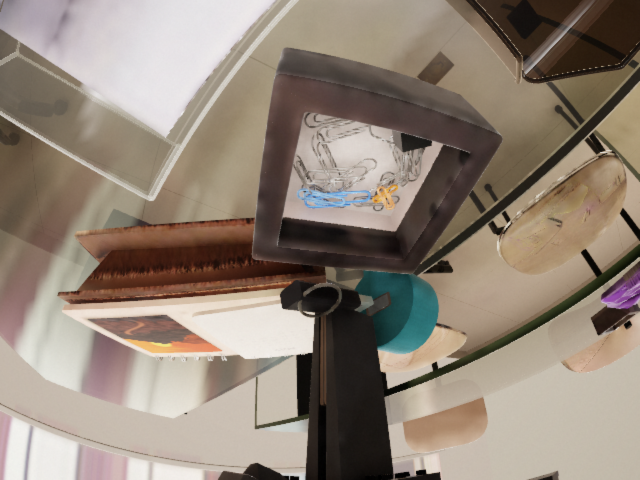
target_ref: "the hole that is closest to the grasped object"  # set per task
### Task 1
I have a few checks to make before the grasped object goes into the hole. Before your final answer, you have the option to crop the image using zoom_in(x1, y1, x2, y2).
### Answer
zoom_in(320, 230, 440, 350)
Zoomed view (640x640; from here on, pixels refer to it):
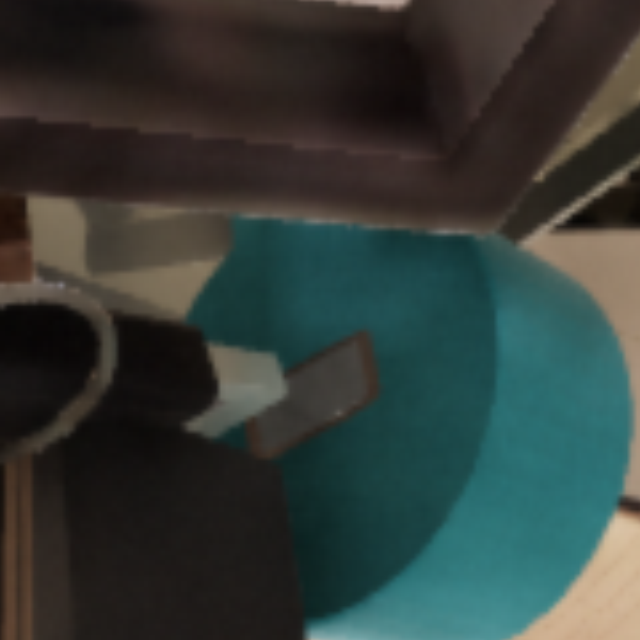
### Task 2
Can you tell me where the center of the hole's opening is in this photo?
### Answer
(309, 397)
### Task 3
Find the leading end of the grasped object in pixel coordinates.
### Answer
(236, 400)
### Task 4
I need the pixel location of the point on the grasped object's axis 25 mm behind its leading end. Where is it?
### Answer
(49, 376)
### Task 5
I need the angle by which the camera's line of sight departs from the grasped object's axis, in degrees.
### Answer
39 deg
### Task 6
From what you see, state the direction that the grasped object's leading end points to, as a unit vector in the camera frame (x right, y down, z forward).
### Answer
[0.73, 0.23, 0.64]
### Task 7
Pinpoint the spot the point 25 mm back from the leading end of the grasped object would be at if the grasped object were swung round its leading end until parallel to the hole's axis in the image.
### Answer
(37, 323)
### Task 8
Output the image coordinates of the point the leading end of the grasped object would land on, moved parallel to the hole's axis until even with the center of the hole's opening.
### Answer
(318, 431)
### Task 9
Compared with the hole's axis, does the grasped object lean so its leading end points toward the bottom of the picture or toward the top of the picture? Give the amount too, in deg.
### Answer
Up, 9 deg
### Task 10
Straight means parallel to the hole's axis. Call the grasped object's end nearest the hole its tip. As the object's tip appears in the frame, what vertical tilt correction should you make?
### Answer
Tip tilted down
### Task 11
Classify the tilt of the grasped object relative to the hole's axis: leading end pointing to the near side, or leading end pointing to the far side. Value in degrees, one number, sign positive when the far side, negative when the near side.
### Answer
9
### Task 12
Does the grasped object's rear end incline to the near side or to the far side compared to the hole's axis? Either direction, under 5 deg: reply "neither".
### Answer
Near side
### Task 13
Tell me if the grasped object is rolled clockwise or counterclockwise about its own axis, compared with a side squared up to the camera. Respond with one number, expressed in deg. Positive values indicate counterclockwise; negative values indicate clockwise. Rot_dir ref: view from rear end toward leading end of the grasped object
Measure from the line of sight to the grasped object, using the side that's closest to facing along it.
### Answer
31
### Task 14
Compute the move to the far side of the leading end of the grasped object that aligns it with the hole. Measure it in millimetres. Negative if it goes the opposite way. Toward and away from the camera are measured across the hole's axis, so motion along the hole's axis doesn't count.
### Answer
3.0
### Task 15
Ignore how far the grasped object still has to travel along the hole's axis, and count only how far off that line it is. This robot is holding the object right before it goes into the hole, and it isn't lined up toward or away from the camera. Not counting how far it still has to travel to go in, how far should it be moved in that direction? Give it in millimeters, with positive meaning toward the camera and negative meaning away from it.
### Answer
-3.0 mm
